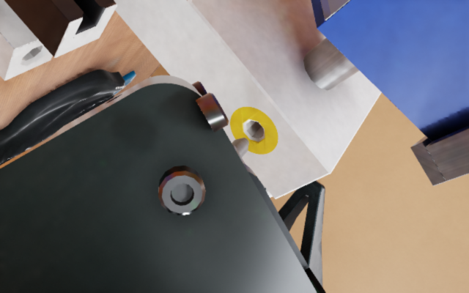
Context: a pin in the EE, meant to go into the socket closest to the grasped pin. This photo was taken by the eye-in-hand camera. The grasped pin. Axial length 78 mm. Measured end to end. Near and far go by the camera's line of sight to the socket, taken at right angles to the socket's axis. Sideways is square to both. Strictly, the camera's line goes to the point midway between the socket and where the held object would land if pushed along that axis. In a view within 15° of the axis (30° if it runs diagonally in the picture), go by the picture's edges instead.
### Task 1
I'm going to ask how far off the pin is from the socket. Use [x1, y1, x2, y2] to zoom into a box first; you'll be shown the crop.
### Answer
[200, 100, 300, 200]
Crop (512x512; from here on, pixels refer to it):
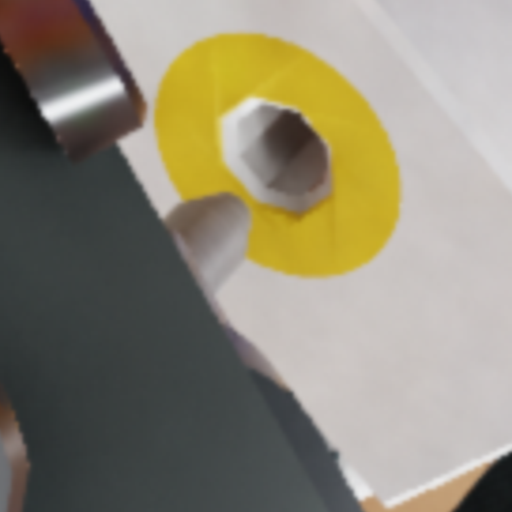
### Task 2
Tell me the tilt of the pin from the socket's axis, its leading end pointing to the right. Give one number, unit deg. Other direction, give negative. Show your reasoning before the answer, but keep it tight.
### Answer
Leading end at x=232, y=210
10 mm back along its center line: x=177, y=269
If it were straight, that would be at x=174, y=269
The difference has a component of 2.6 px to the right
At about 11.59 px/mm, that's 2.6 / 11.59 = 0.2 mm
Its tail end leans asin(0.2 / 10) = 1° that way, so its leading end points to the left
So: -1
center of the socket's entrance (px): x=275, y=157
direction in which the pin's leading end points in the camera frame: [0.49, -0.52, 0.70]
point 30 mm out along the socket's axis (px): x=98, y=338
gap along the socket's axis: 8.7 mm
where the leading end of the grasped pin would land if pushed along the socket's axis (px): x=279, y=161
